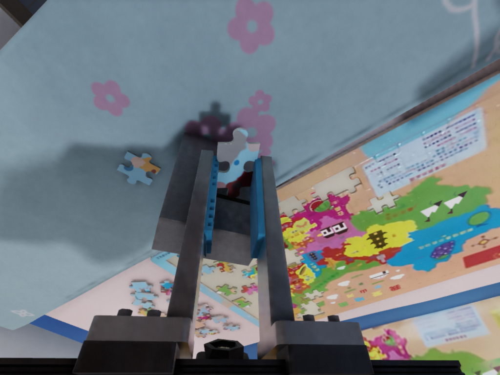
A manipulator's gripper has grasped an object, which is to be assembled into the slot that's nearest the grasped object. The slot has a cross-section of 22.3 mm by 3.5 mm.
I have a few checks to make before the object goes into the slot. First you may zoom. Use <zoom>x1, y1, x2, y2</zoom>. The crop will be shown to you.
<zoom>180, 120, 300, 240</zoom>
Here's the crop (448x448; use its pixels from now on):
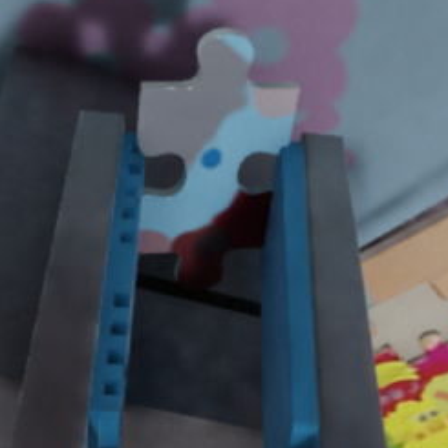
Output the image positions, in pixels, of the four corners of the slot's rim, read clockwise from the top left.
(132, 271), (267, 304), (268, 319), (131, 286)
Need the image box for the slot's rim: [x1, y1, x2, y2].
[131, 271, 268, 319]
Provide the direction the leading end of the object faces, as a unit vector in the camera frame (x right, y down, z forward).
[-0.13, 0.79, 0.60]
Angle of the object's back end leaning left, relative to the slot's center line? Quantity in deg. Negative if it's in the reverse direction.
14
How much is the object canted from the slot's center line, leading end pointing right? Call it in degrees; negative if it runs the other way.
14
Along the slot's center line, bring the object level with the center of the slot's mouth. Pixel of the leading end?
(190, 301)
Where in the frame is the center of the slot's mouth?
(201, 295)
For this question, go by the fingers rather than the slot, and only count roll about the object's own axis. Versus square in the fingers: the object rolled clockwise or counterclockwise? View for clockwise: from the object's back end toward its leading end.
counterclockwise
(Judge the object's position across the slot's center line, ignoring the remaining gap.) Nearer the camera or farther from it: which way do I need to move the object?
Farther from it.
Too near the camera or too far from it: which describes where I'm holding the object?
Too near the camera.
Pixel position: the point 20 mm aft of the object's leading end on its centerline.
(210, 176)
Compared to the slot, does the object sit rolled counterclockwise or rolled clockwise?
counterclockwise
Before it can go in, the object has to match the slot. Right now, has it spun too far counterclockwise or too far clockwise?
counterclockwise
